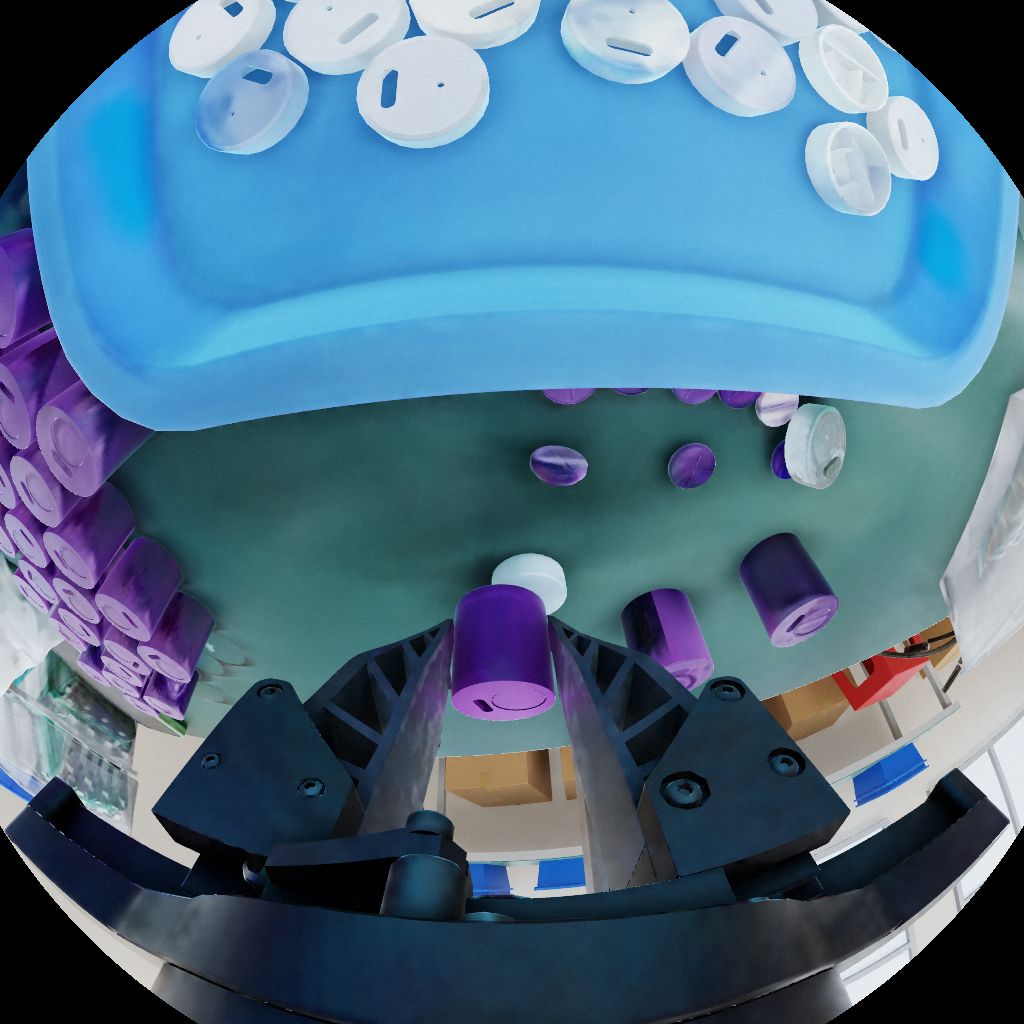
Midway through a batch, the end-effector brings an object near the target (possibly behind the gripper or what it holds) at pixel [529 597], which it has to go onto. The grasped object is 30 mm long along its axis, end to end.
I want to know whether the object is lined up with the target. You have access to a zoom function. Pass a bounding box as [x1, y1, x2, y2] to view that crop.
[400, 480, 630, 710]
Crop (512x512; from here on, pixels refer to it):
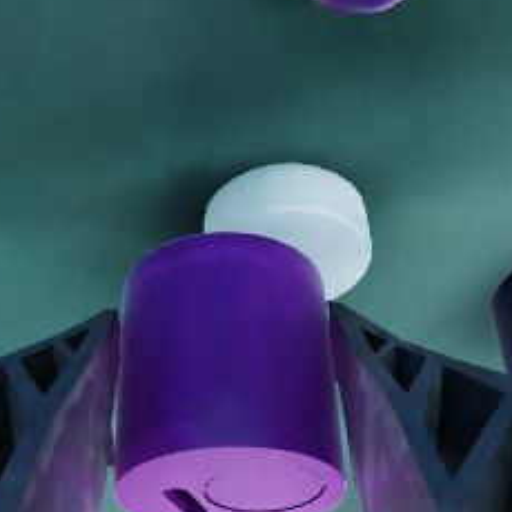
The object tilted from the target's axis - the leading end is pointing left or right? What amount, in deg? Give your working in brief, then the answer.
Leading end at (224, 294)
30 mm back along its center line: (230, 496)
If it were straight, that would be at (228, 493)
The difference has a component of 1.2 px right
At about 8.56 px/mm, that's 1.2 / 8.56 = 0.1 mm
Its rear end leans asin(0.1 / 30) = 0° that way
Final answer: 0 degrees
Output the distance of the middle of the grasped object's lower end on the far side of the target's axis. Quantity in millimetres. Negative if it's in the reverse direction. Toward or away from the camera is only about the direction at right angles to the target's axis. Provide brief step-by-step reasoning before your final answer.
Leading end at (224, 294), target at (288, 262)
Gap along the axis ≈ 3.1 mm
Pushed straight on, it lands at (223, 276)
Its miss has a component of 10.4 px to the far side
Scale that way ≈ 4.52 px/mm
Offset = 10.4 / 4.52 = 2.3 mm
Final answer: +2.3
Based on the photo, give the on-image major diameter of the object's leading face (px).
200 px
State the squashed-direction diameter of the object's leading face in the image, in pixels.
116 px
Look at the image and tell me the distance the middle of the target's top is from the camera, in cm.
12.7 cm
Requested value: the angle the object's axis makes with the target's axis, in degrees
2 degrees
